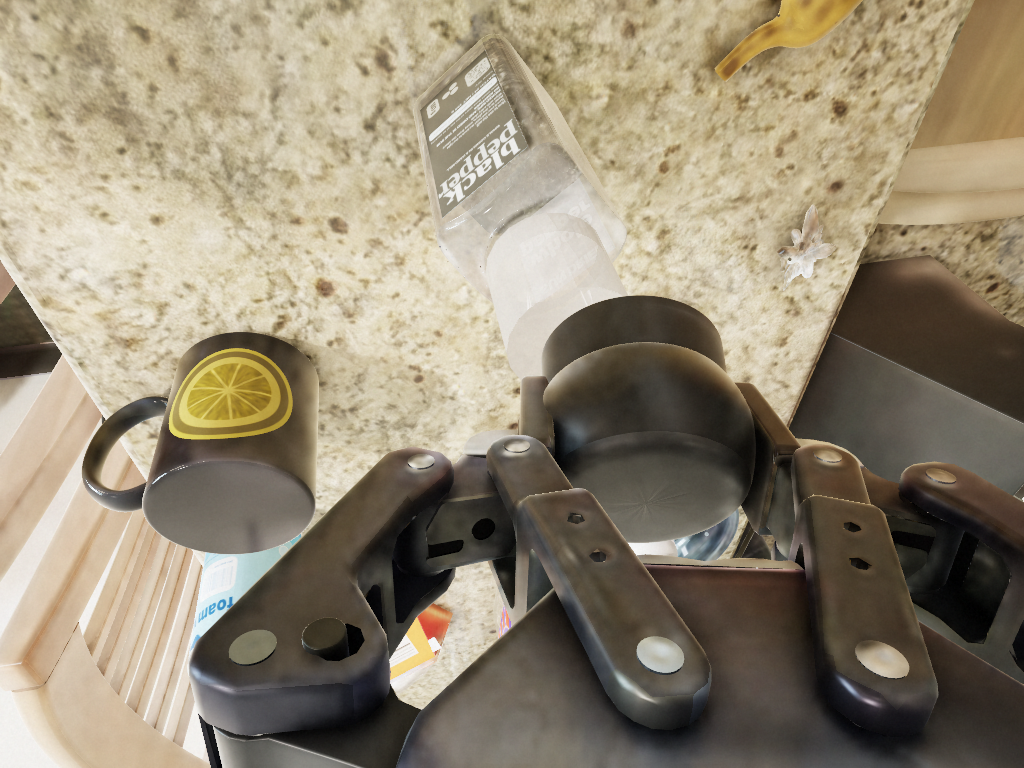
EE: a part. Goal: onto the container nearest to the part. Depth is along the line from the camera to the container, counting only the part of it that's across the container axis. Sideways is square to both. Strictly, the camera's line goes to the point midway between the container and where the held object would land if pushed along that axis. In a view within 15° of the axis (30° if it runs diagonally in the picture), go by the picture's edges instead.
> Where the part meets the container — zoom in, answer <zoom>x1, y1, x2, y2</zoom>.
<zoom>370, 80, 880, 590</zoom>
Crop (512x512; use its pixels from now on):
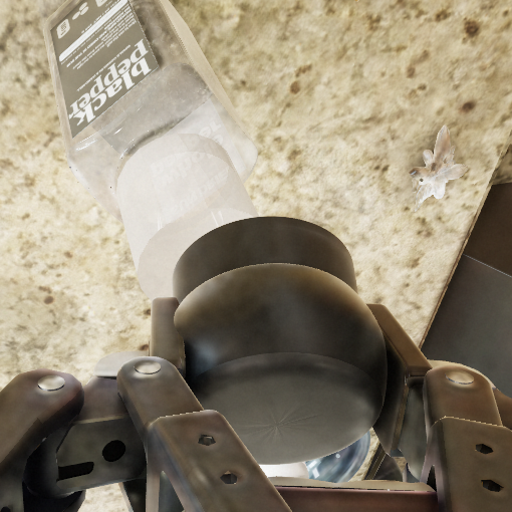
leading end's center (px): (261, 282)
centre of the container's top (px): (204, 263)
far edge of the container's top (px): (224, 306)
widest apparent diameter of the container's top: 139 px
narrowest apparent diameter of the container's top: 99 px
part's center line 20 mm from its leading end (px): (267, 342)

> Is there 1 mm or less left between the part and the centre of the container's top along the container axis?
no
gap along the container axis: 24 mm
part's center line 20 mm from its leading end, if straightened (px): (286, 336)
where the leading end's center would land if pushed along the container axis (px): (236, 227)

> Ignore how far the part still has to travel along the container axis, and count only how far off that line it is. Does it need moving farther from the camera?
Yes.

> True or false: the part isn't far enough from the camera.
True

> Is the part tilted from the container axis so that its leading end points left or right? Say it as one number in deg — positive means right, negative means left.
13

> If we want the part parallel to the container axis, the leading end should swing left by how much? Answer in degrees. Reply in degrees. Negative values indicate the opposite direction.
13

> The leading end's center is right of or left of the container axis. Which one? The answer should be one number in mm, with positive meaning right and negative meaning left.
13

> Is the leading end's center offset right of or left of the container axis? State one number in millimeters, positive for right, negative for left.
13
